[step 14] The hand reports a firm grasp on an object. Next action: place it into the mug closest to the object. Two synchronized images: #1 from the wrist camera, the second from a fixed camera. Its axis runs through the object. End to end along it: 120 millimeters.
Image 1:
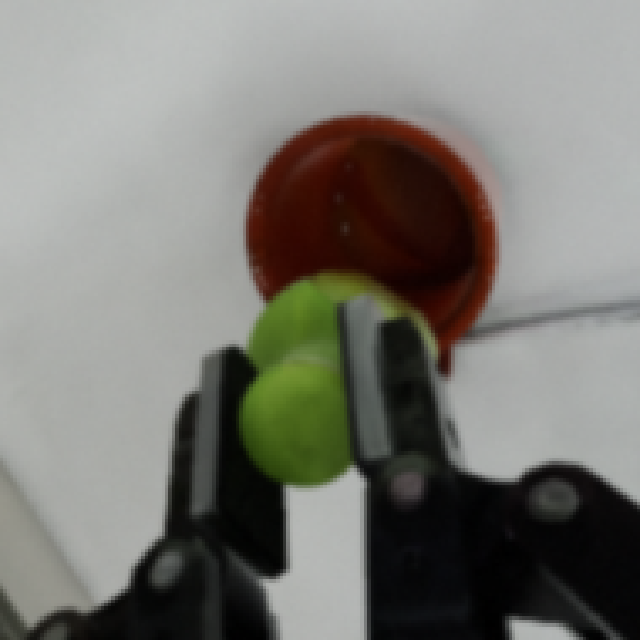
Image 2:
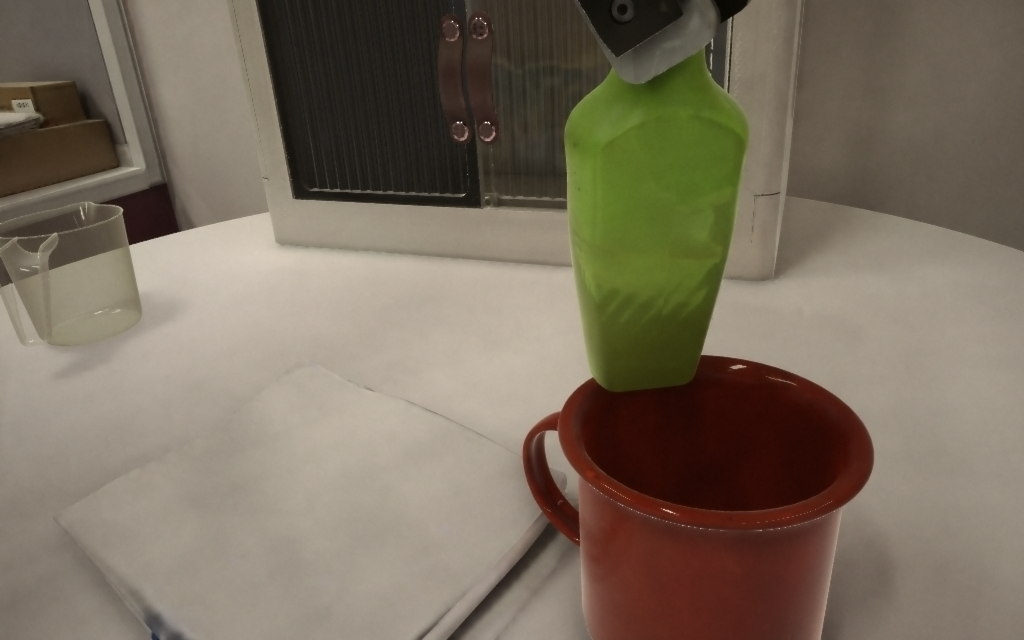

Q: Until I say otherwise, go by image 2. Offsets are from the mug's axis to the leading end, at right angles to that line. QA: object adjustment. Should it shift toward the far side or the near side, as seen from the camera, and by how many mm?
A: Near side, 7 mm
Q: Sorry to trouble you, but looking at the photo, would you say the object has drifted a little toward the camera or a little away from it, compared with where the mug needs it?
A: away
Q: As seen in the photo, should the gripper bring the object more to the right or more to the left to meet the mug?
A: It should bring it more to the right.
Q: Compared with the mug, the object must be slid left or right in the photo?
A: Right
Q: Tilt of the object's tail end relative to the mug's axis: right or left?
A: right
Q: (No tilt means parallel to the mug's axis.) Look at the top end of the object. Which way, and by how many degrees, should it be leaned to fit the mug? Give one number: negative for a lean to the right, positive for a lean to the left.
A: +3°
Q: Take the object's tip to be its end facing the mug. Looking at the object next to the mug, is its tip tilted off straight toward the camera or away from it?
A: Its tip is tilted off away from the camera.
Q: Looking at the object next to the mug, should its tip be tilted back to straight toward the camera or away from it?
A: Its tip should be tilted back toward the camera.
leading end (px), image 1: (374, 320)
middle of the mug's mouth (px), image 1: (361, 249)
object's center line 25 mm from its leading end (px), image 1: (365, 332)
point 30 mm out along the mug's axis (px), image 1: (333, 273)
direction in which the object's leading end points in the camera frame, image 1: [0.21, -0.07, 0.98]
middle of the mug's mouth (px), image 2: (707, 420)
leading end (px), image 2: (641, 363)
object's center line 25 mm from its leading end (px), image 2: (645, 300)
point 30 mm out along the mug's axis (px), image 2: (713, 331)
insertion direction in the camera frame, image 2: [0.06, 0.91, 0.41]
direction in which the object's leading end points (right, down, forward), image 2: [0.07, 0.77, 0.64]
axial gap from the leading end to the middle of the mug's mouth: 15 mm
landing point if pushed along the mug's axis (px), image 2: (640, 404)
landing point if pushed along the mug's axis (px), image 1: (385, 305)
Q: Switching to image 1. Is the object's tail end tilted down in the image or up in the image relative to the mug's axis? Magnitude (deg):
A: 13° up
